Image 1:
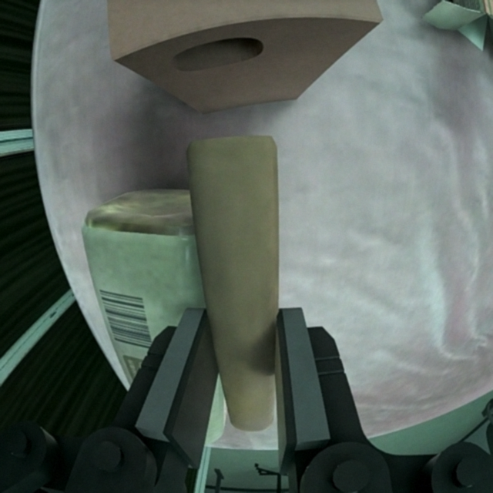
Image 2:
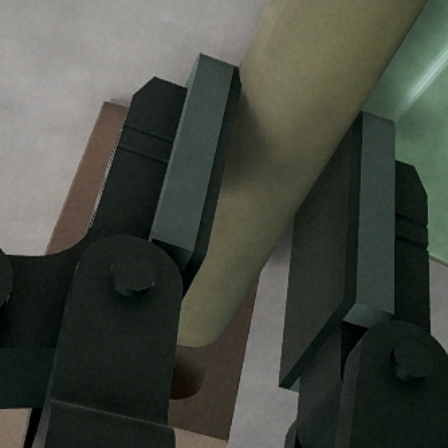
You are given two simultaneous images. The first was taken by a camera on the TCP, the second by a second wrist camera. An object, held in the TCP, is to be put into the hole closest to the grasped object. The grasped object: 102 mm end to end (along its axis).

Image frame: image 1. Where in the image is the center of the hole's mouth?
(217, 55)

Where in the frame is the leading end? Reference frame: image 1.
(231, 138)

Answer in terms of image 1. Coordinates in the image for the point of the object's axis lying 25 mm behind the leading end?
(238, 254)

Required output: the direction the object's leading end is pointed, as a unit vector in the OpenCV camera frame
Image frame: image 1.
[-0.05, -0.92, -0.38]

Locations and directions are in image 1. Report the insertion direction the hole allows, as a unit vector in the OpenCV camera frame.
[-0.17, -0.91, -0.39]

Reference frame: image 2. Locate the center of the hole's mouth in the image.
(159, 365)

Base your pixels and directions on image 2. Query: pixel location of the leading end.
(177, 314)

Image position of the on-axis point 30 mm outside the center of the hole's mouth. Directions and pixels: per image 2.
(185, 276)

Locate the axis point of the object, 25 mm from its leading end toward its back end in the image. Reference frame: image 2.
(219, 236)

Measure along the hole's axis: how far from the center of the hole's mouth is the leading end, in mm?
18.4 mm

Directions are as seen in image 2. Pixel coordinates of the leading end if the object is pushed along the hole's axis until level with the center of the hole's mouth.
(161, 367)

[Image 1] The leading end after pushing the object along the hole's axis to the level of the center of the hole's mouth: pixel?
(215, 55)

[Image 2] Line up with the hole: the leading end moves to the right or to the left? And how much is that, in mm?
0.5 mm left

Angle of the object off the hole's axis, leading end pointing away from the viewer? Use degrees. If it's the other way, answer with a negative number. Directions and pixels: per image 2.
0.5

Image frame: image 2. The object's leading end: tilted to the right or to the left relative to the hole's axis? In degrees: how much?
7.0 degrees left

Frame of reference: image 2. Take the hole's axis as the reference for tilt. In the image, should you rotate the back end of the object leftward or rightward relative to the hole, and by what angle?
Leftward, 7.0°
